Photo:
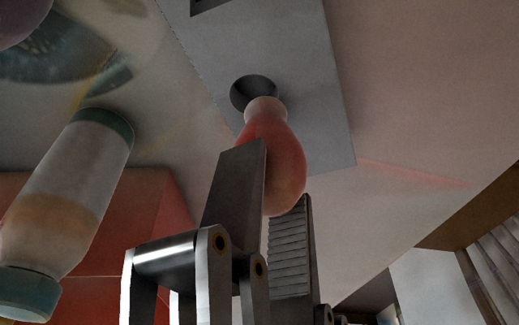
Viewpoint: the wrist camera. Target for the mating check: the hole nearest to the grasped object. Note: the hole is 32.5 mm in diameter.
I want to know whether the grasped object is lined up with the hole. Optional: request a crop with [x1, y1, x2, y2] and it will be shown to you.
[140, 0, 380, 240]
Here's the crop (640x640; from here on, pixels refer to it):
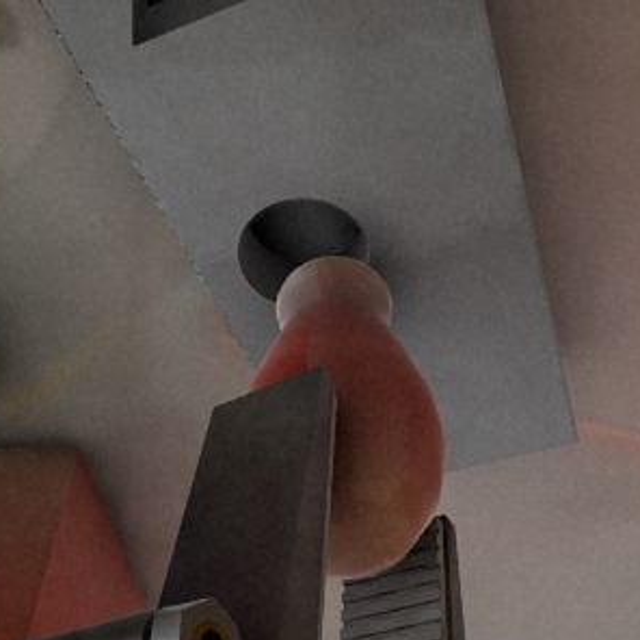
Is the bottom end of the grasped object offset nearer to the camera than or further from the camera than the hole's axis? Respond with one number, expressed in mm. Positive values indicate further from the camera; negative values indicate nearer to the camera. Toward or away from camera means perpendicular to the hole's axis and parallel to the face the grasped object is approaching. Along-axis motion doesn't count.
5
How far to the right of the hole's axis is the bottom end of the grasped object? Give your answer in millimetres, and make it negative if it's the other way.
7
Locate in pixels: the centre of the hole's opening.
(303, 257)
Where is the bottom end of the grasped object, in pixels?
(333, 300)
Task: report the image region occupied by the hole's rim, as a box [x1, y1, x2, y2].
[237, 198, 368, 308]
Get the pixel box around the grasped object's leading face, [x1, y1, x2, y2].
[278, 254, 389, 343]
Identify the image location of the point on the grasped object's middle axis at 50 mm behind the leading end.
(339, 456)
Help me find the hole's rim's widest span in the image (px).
131 px
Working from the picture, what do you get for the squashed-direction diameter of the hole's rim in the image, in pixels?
110 px
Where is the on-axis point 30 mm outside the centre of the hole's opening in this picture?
(301, 337)
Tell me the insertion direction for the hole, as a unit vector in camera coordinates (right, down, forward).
[0.01, -0.73, 0.68]
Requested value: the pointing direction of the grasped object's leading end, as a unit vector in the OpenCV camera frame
[-0.01, -0.73, 0.68]
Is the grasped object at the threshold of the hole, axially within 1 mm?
no
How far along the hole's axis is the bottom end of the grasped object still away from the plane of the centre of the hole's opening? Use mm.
10 mm
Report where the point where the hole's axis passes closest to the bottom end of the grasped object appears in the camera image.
(302, 283)
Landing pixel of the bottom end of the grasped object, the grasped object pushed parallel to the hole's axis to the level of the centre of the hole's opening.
(333, 274)
